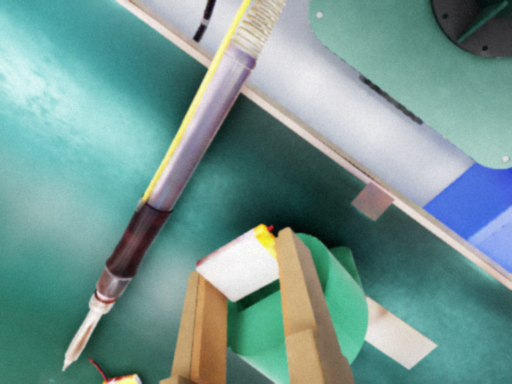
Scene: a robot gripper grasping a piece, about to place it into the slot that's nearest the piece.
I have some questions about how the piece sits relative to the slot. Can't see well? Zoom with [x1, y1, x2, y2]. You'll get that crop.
[190, 210, 330, 350]
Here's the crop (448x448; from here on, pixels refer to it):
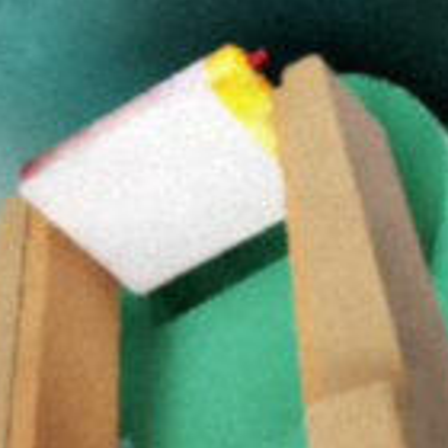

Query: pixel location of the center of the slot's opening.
(254, 245)

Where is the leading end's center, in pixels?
(239, 234)

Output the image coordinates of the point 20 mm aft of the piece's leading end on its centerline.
(133, 119)

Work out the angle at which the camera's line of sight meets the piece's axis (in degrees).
51°

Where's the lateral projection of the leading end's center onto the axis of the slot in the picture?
(241, 233)

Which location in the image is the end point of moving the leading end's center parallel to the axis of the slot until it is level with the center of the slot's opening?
(252, 247)

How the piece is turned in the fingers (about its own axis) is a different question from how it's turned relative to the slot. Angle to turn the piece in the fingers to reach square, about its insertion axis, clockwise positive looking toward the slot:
+8°

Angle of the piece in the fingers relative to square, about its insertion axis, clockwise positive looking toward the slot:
-8°

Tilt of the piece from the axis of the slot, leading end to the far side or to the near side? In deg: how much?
far side, 1°

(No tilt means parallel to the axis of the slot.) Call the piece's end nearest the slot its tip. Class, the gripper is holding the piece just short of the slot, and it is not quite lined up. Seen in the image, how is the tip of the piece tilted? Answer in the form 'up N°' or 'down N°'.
down 3°

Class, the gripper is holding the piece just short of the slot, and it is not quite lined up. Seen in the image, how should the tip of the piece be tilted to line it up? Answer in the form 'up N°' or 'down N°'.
up 3°
